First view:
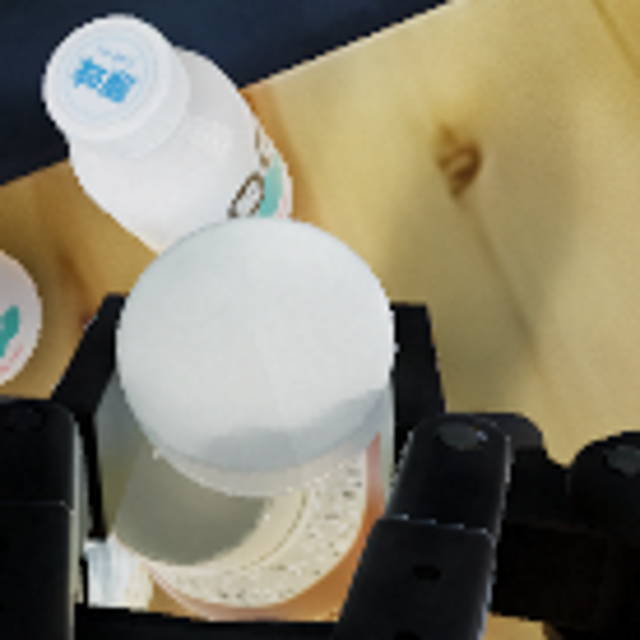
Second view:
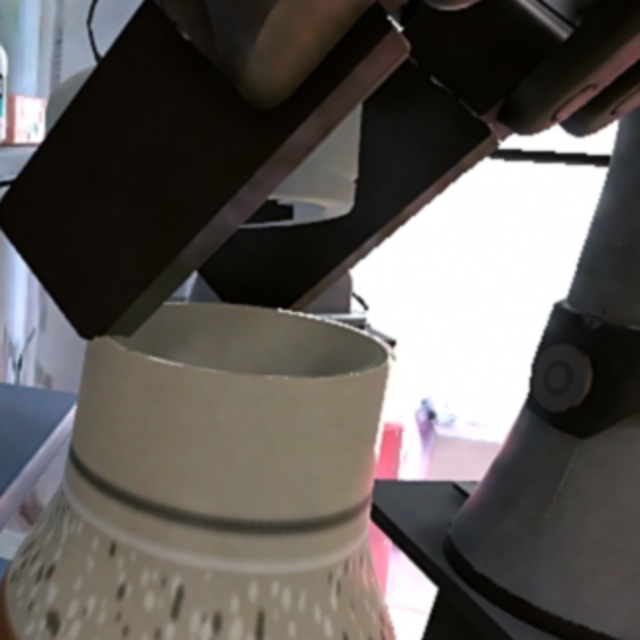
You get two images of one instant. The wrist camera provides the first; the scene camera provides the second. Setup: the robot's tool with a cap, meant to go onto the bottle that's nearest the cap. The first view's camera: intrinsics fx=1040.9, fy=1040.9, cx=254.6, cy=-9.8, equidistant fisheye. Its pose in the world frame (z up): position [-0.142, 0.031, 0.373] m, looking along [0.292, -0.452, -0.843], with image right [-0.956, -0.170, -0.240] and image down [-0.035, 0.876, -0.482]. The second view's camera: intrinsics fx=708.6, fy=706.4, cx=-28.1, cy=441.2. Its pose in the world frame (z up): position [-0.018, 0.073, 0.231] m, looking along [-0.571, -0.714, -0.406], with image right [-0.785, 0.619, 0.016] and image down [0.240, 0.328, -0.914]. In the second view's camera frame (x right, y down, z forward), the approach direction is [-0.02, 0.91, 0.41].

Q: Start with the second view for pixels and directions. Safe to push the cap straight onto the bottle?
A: Not yet. Tilt the cap's rear end 5° right and 12° closer to the camera, pivoting on its leading end. Shift the cap 7 mm right and 20 mm closer to the camera. Then push it straight on.
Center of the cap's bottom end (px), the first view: (262, 372)
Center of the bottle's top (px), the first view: (181, 472)
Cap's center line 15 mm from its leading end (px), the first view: (253, 338)
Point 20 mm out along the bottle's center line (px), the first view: (138, 463)
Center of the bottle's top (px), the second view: (233, 334)
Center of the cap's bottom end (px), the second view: (188, 218)
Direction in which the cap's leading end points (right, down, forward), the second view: [0.00, 0.98, 0.19]
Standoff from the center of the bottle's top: 10 mm
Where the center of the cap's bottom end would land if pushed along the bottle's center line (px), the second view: (178, 293)
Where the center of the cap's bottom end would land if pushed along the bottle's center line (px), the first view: (277, 381)
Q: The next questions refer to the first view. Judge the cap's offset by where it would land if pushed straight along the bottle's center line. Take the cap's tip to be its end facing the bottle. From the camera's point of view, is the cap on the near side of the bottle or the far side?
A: The near side.
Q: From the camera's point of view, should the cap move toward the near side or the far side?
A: Toward the far side.
